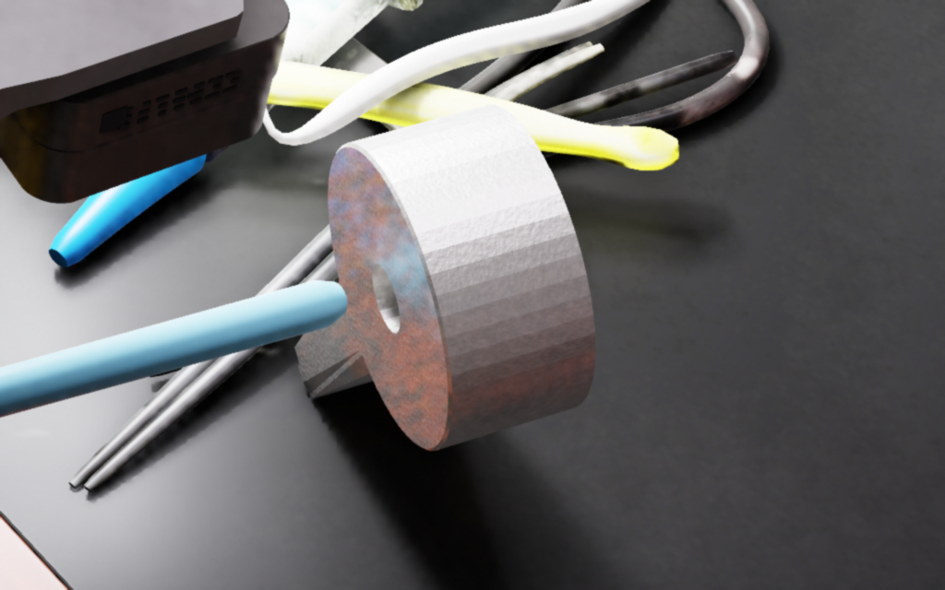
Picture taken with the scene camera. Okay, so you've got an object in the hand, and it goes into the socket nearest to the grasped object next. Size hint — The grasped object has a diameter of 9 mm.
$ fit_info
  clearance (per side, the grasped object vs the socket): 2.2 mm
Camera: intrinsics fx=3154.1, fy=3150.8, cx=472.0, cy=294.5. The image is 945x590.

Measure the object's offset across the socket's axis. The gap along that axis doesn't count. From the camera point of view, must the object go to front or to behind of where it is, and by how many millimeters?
To front, 7.4 mm
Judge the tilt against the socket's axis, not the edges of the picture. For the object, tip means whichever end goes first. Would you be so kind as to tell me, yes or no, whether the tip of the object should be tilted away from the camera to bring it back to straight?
No
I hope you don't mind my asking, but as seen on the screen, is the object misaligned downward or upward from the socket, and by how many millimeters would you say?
Upward, 2.4 mm
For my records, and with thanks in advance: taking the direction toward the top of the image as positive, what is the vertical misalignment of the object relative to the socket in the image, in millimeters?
+2.4 mm
